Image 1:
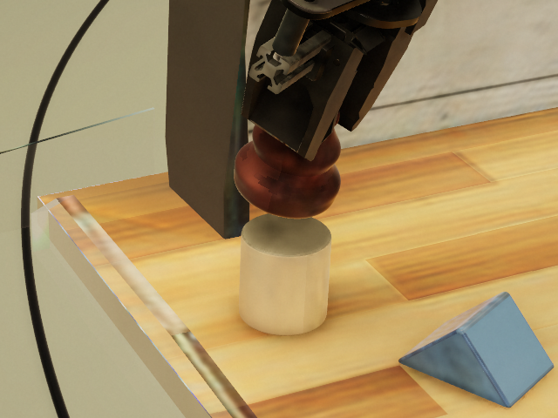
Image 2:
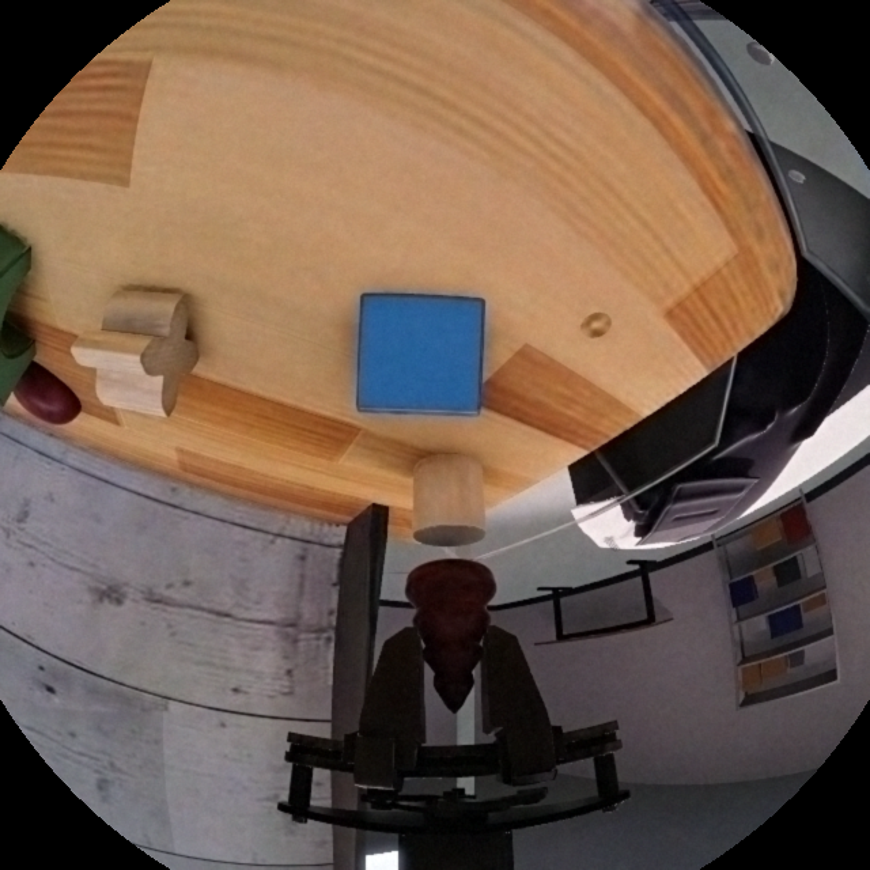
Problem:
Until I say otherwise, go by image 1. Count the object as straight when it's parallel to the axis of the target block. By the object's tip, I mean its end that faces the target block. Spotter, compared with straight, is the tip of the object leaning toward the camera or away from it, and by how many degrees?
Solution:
Away from the camera, 7°
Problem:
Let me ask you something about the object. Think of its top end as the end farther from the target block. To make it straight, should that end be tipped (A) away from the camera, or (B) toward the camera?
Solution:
A
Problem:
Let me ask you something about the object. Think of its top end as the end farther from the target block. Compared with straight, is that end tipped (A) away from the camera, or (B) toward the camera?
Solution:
B
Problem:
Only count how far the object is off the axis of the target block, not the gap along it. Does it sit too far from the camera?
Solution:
Yes.
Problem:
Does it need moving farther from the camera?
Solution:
No.
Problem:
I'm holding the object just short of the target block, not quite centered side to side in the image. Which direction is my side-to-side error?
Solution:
Leftward.
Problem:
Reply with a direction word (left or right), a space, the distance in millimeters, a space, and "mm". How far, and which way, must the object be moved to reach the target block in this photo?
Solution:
right 2.0 mm
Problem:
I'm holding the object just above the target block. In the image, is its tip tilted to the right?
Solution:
No
